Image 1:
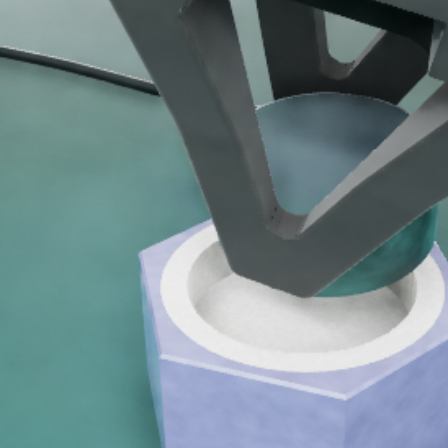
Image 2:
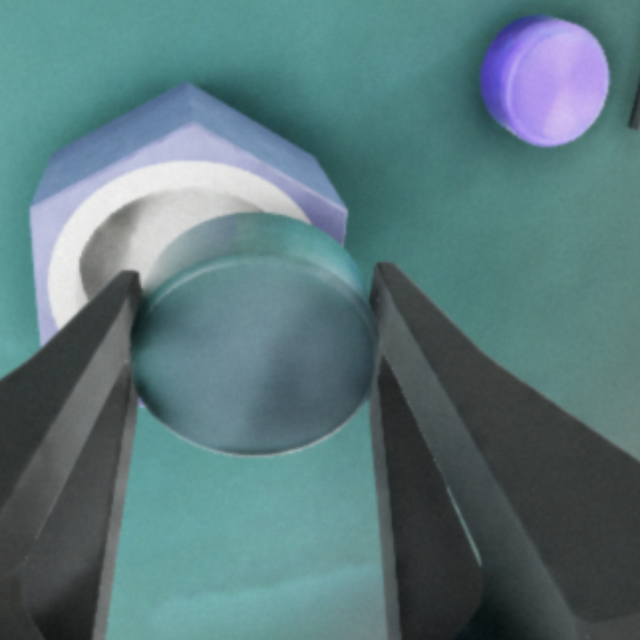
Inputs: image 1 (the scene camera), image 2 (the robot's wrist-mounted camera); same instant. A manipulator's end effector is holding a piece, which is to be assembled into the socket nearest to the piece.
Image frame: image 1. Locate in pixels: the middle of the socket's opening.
[300, 281]

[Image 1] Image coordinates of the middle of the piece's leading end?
[325, 224]

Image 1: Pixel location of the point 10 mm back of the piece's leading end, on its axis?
[325, 178]

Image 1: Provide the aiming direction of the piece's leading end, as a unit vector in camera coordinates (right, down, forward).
[0.09, 0.74, 0.67]

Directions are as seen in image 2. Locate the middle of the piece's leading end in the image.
[253, 314]

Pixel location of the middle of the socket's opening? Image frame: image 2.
[188, 293]

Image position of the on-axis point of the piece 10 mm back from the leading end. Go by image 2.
[254, 348]

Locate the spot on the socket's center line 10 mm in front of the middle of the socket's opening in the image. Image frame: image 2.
[191, 324]

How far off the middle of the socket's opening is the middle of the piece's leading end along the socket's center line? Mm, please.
5.5 mm

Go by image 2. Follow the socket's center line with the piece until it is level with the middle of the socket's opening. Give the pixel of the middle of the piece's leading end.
[249, 298]

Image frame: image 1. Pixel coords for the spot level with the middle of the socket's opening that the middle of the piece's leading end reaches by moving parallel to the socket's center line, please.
[324, 250]

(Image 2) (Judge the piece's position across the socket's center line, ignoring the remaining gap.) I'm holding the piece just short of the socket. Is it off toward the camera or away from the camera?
It's off away from the camera.

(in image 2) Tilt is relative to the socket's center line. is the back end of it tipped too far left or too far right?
left

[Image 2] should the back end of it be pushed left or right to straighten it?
right

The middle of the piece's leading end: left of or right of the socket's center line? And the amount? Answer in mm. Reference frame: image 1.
4.0 mm right

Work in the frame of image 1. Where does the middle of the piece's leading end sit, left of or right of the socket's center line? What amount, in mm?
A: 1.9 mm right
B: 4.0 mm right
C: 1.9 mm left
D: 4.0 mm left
B
